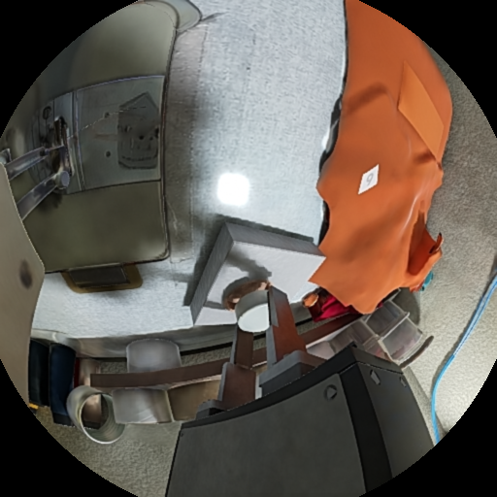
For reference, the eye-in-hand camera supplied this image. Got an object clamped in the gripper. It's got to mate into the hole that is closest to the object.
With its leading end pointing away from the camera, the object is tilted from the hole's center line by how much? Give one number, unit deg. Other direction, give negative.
8
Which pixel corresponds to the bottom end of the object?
(257, 305)
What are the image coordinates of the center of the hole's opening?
(249, 297)
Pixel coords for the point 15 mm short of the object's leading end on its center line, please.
(262, 318)
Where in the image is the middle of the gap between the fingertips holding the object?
(259, 310)
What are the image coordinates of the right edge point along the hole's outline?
(270, 287)
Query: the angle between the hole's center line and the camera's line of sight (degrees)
59°
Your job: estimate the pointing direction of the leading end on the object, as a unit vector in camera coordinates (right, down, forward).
[-0.23, -0.56, 0.80]
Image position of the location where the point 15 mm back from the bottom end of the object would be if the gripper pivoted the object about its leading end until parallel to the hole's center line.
(263, 319)
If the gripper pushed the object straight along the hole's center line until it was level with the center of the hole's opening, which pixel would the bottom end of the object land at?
(252, 295)
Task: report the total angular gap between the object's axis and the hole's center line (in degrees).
10°
